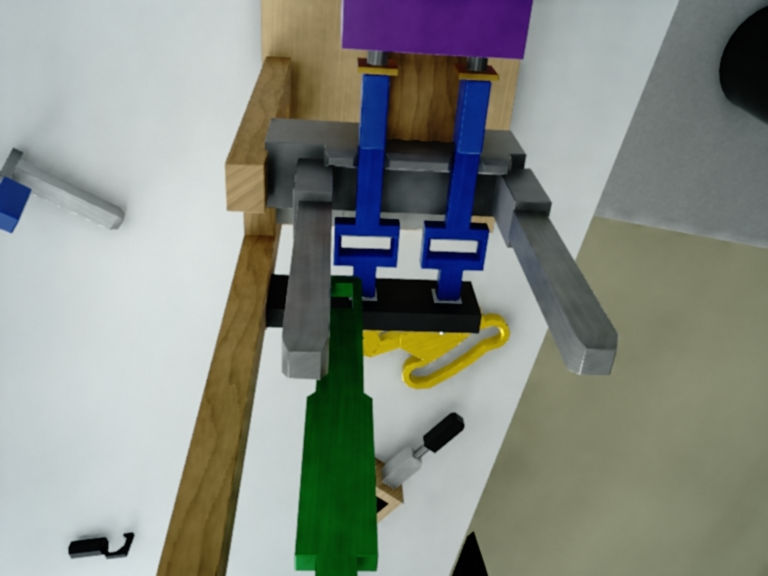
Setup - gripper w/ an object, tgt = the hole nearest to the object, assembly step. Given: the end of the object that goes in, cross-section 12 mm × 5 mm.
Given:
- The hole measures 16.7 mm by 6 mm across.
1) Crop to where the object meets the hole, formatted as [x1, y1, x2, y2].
[250, 170, 450, 370]
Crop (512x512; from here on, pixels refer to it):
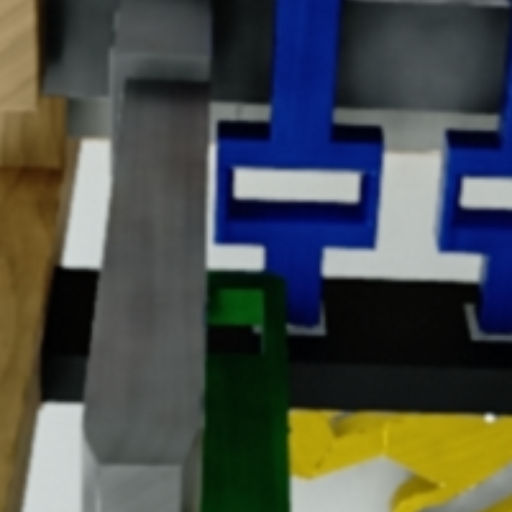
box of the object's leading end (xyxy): [193, 262, 277, 287]
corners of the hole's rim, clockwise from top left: (231, 169), (367, 174), (363, 221), (229, 217)
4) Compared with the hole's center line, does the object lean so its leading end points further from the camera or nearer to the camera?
nearer
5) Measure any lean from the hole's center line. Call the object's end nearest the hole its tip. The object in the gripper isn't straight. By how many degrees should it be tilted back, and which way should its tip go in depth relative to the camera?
3°, tip away from the camera
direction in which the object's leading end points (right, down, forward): [-0.04, -0.55, 0.83]
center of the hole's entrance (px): (297, 196)
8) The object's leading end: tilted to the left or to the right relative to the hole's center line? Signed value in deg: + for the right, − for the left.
1
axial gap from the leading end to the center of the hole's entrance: 22 mm
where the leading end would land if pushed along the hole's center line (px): (235, 190)
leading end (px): (235, 275)
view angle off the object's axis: 32°
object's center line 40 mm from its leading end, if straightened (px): (236, 468)
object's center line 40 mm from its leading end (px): (231, 484)
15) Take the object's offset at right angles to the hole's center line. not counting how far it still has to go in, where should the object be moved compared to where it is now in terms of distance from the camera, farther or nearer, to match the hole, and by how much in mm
farther, 1 mm
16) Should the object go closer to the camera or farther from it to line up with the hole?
Farther
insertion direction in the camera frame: [-0.05, -0.50, 0.86]
